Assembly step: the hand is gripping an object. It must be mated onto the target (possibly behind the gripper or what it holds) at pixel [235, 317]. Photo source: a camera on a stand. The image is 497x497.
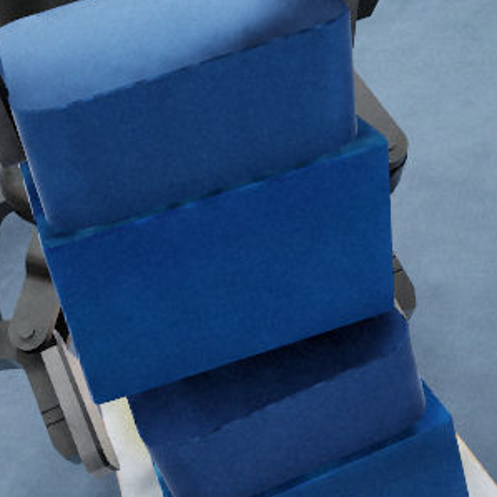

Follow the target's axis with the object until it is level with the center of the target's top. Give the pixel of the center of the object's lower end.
(209, 300)
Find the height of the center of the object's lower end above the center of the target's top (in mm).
7 mm
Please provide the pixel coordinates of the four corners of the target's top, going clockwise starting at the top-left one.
(93, 302), (305, 203), (426, 338), (146, 461)
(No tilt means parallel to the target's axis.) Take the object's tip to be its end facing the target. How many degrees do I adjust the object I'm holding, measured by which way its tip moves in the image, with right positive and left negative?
9°
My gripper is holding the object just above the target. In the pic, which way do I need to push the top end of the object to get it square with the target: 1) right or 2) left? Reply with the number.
2
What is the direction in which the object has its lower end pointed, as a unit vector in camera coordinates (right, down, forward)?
[0.24, 0.79, 0.57]
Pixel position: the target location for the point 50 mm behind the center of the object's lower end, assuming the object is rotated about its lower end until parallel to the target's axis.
(120, 85)
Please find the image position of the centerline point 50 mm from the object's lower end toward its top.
(156, 69)
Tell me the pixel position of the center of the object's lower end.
(199, 277)
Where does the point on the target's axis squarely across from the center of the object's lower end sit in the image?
(226, 293)
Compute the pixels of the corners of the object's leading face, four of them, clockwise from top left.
(49, 253), (279, 180), (399, 309), (93, 407)
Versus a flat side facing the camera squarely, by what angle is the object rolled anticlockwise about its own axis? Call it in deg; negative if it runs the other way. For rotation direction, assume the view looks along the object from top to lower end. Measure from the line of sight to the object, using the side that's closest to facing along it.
11
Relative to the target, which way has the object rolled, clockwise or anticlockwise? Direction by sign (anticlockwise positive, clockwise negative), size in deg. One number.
1
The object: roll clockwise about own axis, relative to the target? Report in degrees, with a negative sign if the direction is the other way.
-1
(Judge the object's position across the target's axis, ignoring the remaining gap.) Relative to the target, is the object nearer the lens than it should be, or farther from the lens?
Farther
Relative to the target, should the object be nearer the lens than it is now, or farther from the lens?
Nearer
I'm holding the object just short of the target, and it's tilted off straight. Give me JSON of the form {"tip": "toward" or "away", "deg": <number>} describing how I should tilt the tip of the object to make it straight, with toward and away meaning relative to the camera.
{"tip": "away", "deg": 2}
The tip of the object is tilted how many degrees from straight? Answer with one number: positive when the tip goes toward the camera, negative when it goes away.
+2°
